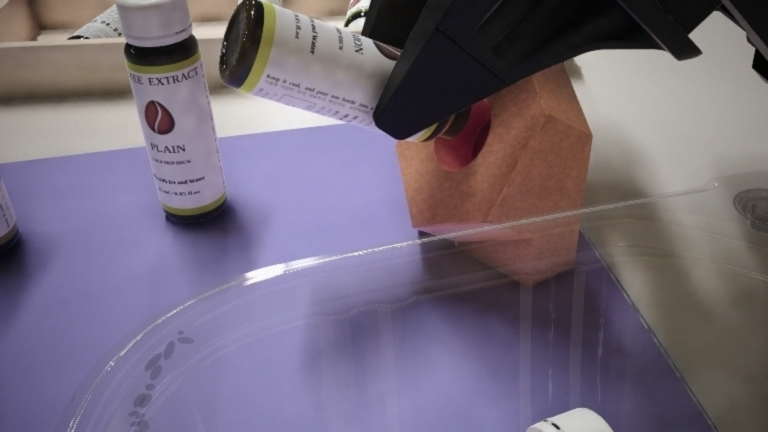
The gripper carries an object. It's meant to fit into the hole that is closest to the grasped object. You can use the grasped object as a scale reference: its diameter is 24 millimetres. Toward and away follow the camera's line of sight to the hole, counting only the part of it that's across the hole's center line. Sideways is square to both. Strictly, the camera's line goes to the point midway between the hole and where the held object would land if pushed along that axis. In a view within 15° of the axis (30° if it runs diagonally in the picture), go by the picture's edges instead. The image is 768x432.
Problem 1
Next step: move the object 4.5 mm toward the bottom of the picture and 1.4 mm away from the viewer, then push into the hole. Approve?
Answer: No. Tilt the object's rear end 5 degrees toward the top of the picture and 5 degrees toward the viewer, pivoting on its leading end. Then make that move, and push it straight in.
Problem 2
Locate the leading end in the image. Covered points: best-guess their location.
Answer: [455, 112]
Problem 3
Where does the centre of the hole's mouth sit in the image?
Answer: [461, 131]
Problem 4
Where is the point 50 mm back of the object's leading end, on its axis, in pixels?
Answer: [303, 63]
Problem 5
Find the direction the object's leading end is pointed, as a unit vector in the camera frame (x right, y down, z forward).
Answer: [0.86, 0.20, 0.47]
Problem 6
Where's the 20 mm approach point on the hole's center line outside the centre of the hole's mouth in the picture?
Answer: [411, 109]
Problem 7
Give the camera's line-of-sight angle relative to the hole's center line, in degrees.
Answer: 52 degrees
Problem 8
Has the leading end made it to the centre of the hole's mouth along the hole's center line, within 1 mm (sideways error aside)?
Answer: No
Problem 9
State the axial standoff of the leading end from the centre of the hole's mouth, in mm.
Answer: 5.9 mm
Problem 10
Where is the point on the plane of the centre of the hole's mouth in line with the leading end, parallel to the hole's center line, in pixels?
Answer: [470, 119]
